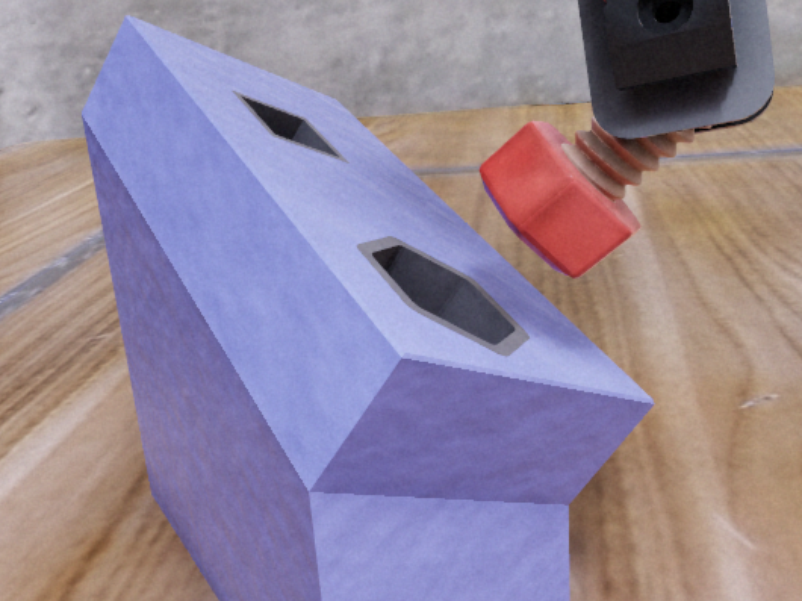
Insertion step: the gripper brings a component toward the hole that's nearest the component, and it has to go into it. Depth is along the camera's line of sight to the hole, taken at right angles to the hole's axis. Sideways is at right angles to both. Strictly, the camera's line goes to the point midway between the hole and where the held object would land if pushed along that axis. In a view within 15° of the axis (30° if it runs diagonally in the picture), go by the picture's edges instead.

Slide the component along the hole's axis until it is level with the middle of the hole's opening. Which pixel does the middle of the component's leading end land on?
(476, 297)
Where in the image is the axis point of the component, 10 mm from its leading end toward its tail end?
(577, 183)
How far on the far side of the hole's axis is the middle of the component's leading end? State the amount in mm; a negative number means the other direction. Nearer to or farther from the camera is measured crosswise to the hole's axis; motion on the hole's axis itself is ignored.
+7.5
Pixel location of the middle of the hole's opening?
(444, 292)
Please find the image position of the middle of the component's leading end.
(527, 226)
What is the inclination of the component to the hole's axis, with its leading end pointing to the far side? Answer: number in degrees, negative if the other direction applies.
+2
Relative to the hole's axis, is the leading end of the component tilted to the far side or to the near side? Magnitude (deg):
2 degrees to the far side
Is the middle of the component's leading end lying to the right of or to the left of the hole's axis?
Right
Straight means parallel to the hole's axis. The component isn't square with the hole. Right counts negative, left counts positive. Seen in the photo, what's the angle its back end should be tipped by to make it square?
14°
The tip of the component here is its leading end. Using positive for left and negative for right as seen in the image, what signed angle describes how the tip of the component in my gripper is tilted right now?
14°
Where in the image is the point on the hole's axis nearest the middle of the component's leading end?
(496, 217)
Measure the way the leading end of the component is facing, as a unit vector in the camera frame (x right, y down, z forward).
[-0.65, 0.62, 0.45]
